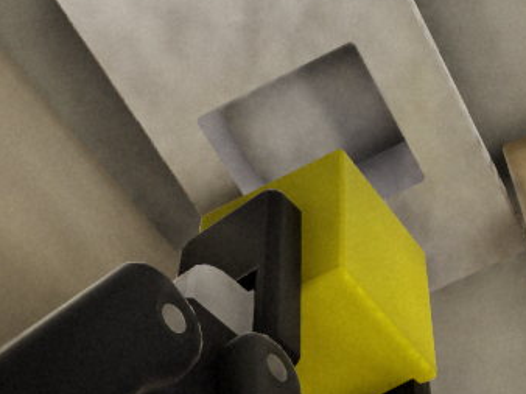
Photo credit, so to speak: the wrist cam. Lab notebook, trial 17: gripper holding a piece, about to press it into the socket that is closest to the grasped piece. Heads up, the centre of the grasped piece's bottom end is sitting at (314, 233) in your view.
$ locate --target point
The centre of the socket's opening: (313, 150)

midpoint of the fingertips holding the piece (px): (304, 285)
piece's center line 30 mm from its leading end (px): (312, 360)
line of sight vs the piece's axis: 43 degrees
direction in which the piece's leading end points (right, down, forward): [-0.01, -0.64, 0.77]
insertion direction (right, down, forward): [-0.08, -0.48, 0.88]
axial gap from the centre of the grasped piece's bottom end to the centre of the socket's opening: 7 mm
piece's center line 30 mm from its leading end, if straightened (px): (325, 333)
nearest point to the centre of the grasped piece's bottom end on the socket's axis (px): (315, 169)
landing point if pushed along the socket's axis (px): (312, 213)

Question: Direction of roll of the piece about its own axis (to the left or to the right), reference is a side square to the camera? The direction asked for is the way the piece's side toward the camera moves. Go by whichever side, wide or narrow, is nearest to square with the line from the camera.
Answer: left

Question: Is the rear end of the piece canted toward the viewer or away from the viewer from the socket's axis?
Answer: away

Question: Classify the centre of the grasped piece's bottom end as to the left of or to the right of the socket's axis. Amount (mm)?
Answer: left, 1 mm

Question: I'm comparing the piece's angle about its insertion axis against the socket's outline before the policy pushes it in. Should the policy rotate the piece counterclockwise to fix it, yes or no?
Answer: No.

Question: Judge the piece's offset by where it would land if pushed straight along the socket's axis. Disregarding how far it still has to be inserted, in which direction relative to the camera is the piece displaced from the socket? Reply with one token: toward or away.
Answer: away

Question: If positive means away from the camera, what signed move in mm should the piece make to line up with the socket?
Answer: -13 mm

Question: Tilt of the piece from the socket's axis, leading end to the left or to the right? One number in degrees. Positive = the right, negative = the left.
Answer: 5

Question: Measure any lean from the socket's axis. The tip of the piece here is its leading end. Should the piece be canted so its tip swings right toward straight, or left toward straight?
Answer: Left

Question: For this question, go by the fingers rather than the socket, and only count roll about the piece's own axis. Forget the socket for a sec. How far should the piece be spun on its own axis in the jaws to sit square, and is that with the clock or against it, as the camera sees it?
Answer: 6 degrees against the clock

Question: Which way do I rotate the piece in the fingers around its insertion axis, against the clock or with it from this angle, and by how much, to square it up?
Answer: Against the clock, 6°
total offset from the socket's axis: 13 mm
